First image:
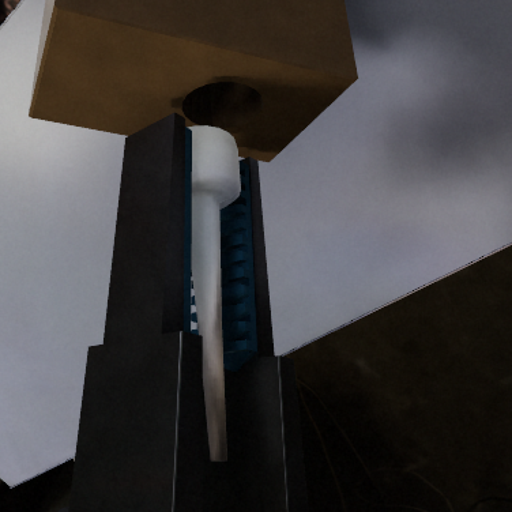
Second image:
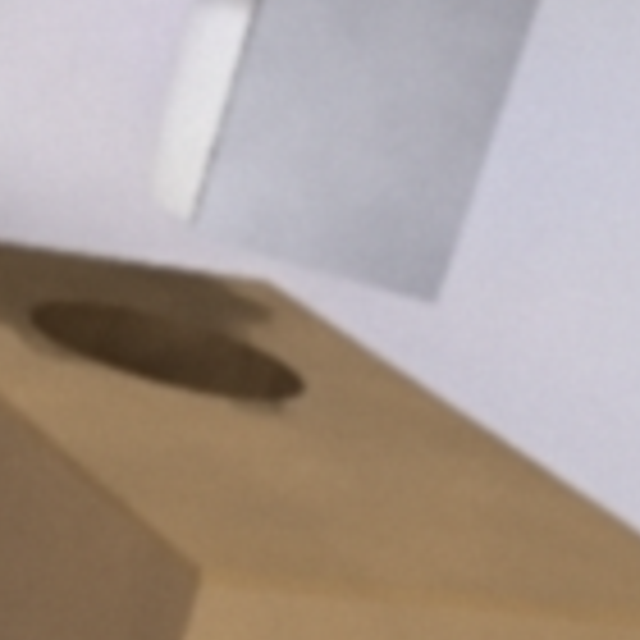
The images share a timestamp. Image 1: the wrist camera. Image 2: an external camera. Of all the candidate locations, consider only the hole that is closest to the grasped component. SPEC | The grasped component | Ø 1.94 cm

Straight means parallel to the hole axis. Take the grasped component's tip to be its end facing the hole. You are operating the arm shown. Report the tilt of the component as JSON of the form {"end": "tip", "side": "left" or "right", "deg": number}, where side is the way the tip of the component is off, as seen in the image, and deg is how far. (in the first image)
{"end": "tip", "side": "left", "deg": 2.5}

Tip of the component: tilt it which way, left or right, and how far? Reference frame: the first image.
2.5° to the right

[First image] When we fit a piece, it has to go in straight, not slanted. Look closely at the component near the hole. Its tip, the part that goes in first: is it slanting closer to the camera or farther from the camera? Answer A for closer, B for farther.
B

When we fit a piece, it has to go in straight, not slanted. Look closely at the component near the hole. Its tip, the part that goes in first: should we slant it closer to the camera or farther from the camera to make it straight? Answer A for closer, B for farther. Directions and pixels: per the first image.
A

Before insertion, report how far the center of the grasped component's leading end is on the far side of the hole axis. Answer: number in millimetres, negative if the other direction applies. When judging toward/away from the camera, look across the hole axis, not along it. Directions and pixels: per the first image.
0.3
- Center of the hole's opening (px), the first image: (222, 106)
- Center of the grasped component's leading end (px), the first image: (198, 147)
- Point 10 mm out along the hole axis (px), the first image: (223, 139)
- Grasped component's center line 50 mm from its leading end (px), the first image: (211, 350)
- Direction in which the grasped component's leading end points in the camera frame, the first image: [-0.02, -0.87, 0.50]
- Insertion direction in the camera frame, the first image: [0.02, -0.89, 0.46]
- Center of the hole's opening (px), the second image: (167, 349)
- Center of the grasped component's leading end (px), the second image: (283, 218)
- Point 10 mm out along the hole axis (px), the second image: (204, 215)
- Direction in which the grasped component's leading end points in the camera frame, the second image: [-0.18, 0.88, 0.44]
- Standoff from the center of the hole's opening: 11.9 mm
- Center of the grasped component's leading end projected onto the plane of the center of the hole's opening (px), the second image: (236, 380)
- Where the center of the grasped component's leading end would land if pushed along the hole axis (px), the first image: (197, 108)
